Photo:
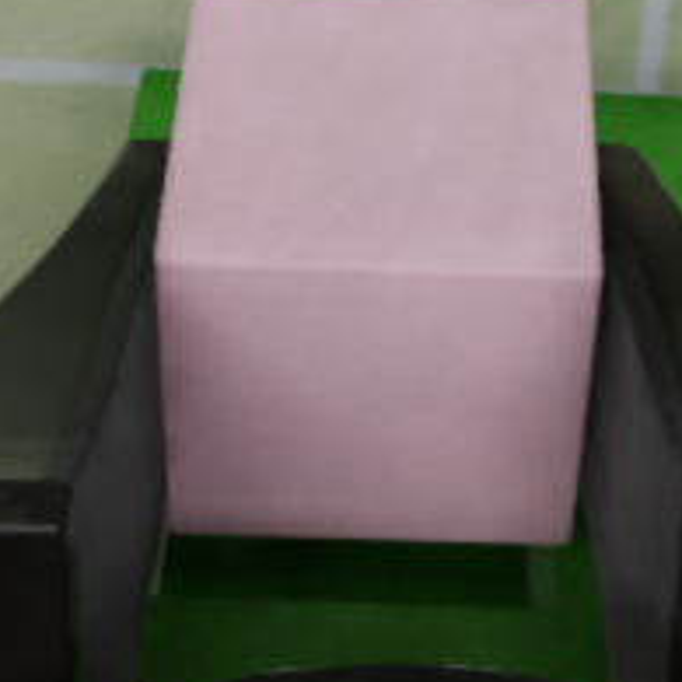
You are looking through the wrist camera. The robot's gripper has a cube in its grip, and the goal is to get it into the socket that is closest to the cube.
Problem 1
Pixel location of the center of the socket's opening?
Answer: (353, 457)
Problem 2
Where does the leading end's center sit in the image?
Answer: (376, 388)
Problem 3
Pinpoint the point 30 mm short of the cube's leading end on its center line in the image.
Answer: (384, 154)
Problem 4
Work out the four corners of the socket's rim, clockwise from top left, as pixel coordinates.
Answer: (176, 324), (541, 340), (557, 609), (134, 594)
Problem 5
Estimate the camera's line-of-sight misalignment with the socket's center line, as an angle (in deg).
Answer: 47.8 degrees
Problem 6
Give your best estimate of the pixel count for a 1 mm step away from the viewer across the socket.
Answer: 7.5
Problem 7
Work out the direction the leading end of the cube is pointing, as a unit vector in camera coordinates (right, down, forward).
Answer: [-0.06, 0.79, 0.61]
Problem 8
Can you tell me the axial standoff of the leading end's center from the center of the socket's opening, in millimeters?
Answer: 5 mm
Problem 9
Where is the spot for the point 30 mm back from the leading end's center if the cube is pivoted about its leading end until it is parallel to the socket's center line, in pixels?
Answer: (394, 120)
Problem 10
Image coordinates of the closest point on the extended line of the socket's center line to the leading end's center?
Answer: (356, 416)
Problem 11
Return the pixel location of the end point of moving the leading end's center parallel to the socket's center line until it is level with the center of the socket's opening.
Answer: (373, 429)
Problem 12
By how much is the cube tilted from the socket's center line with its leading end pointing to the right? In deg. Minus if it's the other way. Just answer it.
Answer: 1.2
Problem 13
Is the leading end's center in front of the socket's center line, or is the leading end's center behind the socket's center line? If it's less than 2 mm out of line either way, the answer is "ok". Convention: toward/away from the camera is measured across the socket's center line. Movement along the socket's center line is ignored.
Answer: Behind
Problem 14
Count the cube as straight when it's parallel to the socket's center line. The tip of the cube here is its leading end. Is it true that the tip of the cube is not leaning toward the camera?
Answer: Yes
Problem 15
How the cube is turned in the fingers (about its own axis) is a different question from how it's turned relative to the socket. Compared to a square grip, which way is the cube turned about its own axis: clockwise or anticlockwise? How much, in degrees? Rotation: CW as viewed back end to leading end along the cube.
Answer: Clockwise, 1.4 degrees
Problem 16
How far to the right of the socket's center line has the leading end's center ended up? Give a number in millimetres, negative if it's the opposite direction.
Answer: 2
